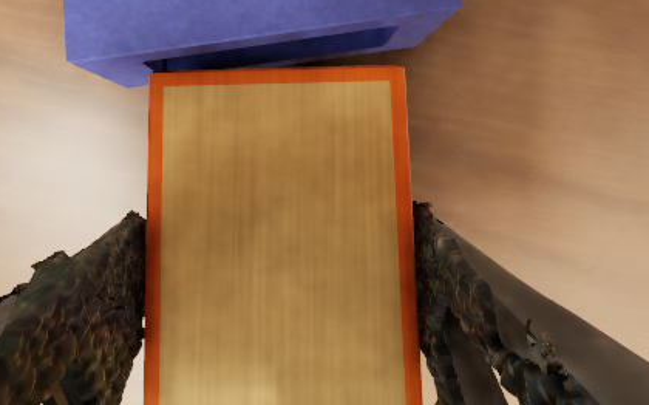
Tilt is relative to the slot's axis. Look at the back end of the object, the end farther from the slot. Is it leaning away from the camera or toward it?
Away
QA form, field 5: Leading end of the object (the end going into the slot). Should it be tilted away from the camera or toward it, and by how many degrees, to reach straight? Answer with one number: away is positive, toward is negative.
4°
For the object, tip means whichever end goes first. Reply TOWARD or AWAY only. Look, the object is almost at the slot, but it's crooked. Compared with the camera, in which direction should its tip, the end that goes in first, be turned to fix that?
AWAY
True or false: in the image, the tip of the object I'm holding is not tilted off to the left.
True
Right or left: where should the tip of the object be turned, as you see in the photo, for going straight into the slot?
left
